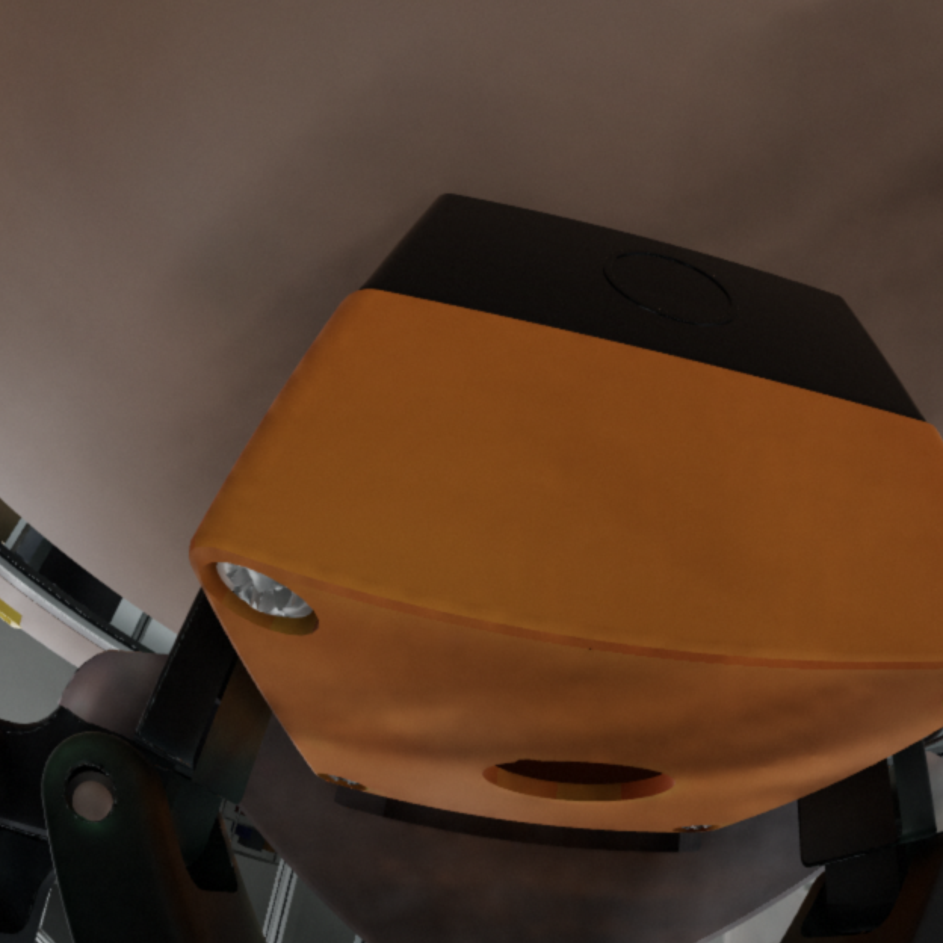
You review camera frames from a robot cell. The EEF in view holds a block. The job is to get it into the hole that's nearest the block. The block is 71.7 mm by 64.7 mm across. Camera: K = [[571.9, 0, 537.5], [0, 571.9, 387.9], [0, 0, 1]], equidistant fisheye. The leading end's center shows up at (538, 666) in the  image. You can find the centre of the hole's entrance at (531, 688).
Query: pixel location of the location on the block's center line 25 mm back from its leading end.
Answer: (569, 608)
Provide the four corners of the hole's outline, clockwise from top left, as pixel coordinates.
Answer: (406, 545), (702, 563), (702, 851), (332, 803)
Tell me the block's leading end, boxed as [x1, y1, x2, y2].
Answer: [320, 508, 706, 832]
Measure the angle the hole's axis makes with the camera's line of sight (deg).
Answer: 19°
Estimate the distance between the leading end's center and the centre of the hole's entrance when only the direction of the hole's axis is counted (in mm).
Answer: 16 mm
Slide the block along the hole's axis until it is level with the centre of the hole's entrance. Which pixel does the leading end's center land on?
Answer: (544, 690)
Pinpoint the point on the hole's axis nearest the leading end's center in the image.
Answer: (523, 664)
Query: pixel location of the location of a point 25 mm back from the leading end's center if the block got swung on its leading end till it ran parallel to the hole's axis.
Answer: (525, 613)
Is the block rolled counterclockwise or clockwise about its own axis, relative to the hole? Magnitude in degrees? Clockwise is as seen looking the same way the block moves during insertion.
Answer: Counterclockwise, 1°
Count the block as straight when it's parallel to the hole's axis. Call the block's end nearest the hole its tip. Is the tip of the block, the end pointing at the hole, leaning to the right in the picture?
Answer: No
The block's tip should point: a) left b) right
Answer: b
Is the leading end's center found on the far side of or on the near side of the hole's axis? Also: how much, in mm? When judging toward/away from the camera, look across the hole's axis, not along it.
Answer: Near side, 1 mm
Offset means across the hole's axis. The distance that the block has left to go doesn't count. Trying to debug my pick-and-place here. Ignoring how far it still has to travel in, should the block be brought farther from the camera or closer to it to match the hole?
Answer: Farther
